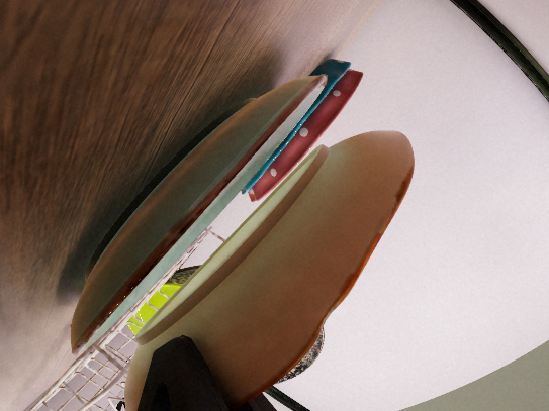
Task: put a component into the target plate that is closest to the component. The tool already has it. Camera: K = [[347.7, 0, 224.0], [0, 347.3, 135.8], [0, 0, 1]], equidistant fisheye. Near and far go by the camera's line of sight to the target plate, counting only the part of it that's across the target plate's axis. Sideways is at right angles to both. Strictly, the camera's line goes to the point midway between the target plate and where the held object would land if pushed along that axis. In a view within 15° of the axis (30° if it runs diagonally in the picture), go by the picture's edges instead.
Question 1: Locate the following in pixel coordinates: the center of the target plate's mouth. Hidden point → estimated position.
(205, 222)
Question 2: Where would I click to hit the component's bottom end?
(229, 241)
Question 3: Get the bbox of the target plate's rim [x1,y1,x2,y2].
[81, 84, 319, 347]
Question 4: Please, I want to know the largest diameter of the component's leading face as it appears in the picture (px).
270
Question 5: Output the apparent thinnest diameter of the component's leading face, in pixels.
14
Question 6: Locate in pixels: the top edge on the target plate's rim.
(310, 102)
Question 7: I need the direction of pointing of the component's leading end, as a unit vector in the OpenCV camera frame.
[-0.72, -0.67, 0.18]
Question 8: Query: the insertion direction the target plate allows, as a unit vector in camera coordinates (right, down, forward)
[-0.75, -0.64, 0.16]
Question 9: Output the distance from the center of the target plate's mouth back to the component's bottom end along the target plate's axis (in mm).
16.7
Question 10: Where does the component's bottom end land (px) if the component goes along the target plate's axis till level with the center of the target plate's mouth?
(205, 220)
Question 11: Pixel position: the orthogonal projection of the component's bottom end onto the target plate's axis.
(227, 242)
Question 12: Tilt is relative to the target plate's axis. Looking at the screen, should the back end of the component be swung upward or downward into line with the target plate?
upward
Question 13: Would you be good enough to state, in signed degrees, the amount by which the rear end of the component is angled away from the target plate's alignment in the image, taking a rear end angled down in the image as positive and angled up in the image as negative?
+2°
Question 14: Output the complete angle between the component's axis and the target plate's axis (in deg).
2
